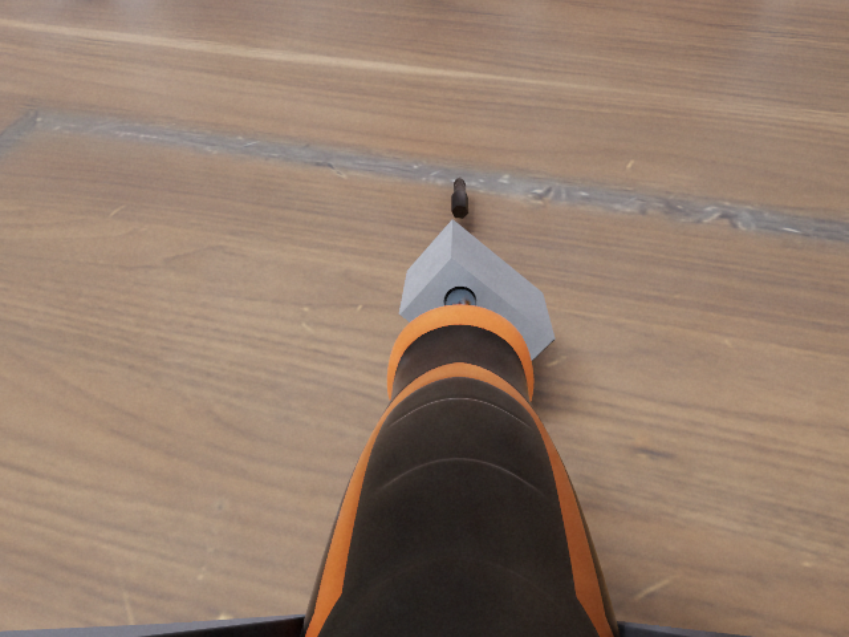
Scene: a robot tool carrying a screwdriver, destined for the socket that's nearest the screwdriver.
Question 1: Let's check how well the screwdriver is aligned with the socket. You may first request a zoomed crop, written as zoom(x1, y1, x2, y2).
zoom(390, 220, 530, 360)
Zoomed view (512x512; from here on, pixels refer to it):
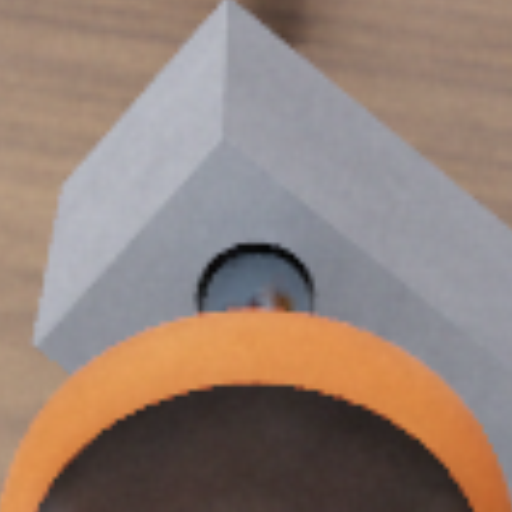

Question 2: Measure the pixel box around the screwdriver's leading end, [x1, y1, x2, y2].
[205, 251, 308, 351]

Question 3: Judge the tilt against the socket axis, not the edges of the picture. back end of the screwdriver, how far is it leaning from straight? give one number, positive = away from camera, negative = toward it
-6°

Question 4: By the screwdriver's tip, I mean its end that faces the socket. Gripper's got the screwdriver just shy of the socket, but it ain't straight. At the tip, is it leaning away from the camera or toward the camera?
Away

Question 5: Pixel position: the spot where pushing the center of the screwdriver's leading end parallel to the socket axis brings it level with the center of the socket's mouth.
(257, 296)

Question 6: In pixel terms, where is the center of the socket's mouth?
(255, 298)

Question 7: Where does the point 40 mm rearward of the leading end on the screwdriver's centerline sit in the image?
(256, 494)

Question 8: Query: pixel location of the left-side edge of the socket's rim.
(195, 298)

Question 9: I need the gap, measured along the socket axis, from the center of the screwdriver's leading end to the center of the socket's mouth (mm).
1.1 mm

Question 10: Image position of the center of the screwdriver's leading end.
(257, 301)
